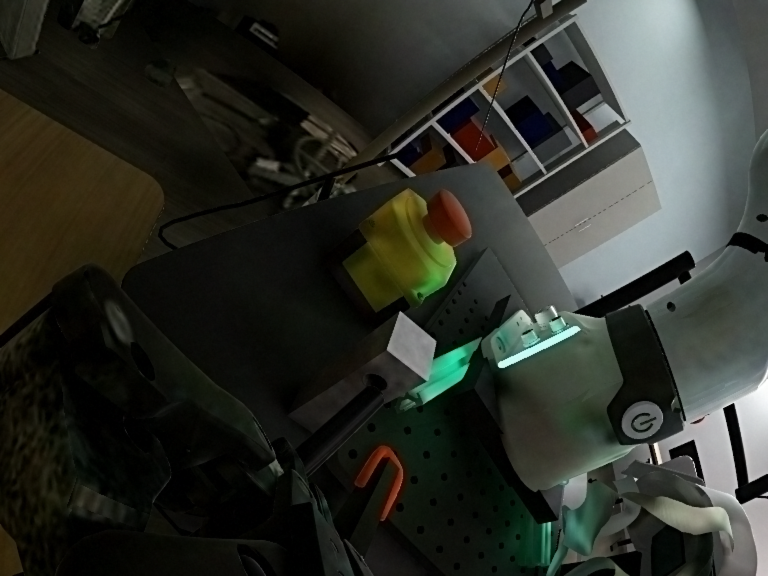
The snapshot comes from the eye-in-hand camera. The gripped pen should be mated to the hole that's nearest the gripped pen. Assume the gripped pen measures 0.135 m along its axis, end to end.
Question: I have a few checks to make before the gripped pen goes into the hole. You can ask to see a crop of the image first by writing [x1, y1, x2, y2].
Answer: [320, 340, 460, 480]
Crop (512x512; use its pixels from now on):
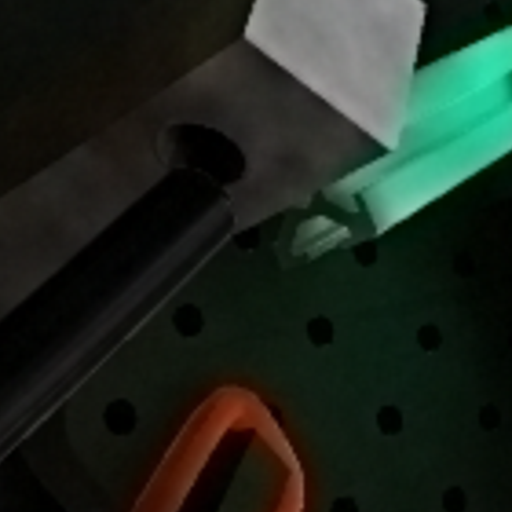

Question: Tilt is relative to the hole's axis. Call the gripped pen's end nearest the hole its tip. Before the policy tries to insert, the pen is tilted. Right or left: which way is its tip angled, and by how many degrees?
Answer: Right, 21.3 degrees

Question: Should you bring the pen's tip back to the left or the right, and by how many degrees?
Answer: The left, 21.3°
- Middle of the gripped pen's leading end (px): (205, 197)
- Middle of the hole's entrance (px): (200, 155)
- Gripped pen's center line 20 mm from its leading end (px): (104, 294)
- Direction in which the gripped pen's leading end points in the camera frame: [0.56, -0.36, 0.75]
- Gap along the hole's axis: 5 mm
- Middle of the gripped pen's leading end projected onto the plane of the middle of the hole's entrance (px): (216, 166)
